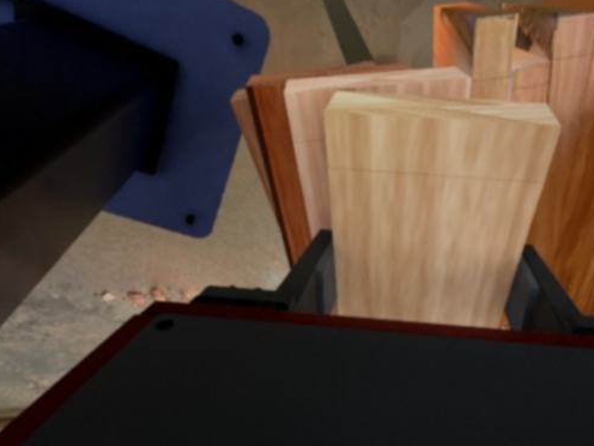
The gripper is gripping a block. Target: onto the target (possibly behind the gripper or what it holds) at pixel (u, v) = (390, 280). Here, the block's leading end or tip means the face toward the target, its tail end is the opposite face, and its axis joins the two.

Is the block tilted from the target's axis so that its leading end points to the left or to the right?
right
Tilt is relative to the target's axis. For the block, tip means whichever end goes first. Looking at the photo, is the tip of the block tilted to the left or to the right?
To the right.
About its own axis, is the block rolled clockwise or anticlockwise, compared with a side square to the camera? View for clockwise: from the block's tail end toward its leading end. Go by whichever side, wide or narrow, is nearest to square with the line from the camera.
clockwise
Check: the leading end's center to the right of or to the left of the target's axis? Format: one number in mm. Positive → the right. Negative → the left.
12
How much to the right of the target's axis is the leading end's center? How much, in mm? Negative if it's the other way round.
12
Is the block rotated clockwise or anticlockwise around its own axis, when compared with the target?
clockwise
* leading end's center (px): [417, 296]
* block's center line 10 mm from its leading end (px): [417, 310]
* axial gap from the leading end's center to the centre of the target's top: 15 mm
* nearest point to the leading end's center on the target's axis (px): [394, 299]
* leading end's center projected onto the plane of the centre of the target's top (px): [412, 277]
